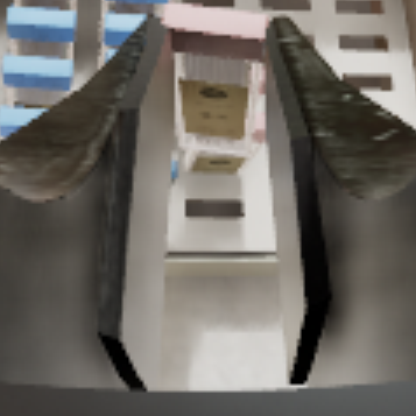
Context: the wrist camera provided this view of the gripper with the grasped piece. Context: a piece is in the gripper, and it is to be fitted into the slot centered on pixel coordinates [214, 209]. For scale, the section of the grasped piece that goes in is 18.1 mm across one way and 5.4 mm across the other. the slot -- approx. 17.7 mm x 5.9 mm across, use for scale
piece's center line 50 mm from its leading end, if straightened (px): [258, 69]
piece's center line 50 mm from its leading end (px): [215, 70]
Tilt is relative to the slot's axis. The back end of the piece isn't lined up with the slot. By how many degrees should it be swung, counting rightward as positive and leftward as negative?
+10.0°
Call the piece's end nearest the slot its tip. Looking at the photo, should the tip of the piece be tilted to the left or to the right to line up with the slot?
To the left.
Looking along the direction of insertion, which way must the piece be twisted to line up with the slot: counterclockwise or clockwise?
counterclockwise
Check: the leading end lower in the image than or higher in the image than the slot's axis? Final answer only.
higher
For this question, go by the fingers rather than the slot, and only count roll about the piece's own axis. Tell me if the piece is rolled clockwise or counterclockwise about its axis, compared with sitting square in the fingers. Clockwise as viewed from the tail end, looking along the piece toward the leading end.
clockwise
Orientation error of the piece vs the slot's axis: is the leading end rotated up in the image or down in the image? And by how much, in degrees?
up, 0.7°
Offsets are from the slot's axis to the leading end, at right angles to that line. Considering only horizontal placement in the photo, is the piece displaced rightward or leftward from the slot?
It's displaced leftward.
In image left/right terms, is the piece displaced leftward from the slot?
Yes
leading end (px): [215, 143]
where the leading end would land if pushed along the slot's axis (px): [193, 182]
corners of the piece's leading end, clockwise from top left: [182, 129], [252, 138], [250, 158], [178, 148]
